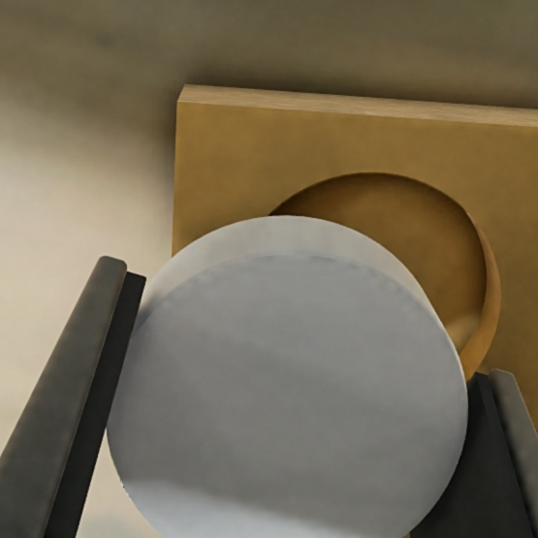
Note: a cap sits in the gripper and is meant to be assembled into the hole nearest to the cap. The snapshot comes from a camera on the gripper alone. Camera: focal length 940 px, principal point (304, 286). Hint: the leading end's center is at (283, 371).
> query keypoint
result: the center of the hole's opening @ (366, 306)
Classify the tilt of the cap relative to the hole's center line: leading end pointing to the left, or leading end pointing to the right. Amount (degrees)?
0 degrees
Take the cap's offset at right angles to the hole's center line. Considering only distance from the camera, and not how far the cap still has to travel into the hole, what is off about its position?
It is too close to the camera
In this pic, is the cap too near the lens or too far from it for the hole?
Too near
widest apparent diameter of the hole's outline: 273 px
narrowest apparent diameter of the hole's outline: 253 px
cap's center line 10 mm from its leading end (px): (286, 398)
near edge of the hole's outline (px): (335, 176)
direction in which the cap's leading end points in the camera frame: [-0.06, -0.32, 0.95]
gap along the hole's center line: 35 mm
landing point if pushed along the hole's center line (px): (275, 300)
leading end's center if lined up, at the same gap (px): (393, 379)
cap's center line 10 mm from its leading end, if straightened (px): (286, 398)
